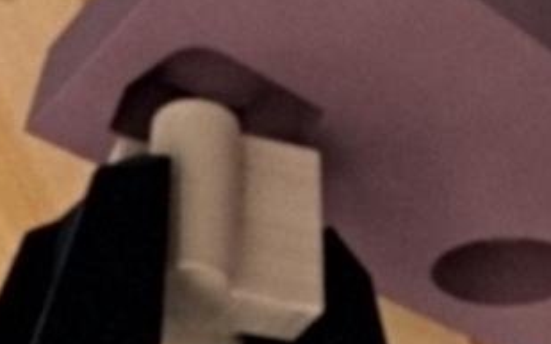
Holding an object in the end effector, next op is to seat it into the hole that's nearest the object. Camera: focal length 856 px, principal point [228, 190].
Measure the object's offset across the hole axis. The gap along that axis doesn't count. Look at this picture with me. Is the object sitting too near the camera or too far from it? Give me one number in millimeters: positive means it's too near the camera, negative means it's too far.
+2 mm
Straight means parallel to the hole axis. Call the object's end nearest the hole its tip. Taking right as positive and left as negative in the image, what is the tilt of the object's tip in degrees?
-4.3°
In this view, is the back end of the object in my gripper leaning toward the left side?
No
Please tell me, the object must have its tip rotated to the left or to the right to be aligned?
To the right.
